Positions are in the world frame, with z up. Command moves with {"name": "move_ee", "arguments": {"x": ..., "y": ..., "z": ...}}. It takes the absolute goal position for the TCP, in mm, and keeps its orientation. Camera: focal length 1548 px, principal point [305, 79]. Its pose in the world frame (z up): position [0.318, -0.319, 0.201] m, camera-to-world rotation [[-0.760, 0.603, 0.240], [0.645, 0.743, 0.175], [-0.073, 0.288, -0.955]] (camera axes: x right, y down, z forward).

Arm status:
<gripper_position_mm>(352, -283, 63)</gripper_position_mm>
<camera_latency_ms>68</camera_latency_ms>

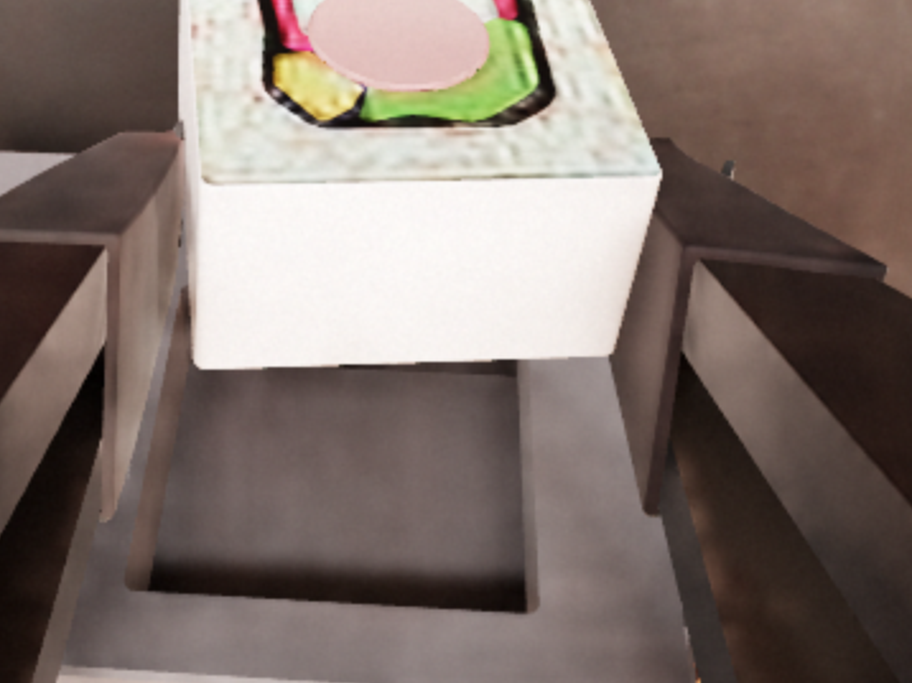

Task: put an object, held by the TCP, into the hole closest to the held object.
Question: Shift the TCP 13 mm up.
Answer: {"name": "move_ee", "arguments": {"x": 352, "y": -283, "z": 76}}
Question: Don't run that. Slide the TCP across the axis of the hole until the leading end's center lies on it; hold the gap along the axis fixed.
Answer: {"name": "move_ee", "arguments": {"x": 356, "y": -284, "z": 67}}
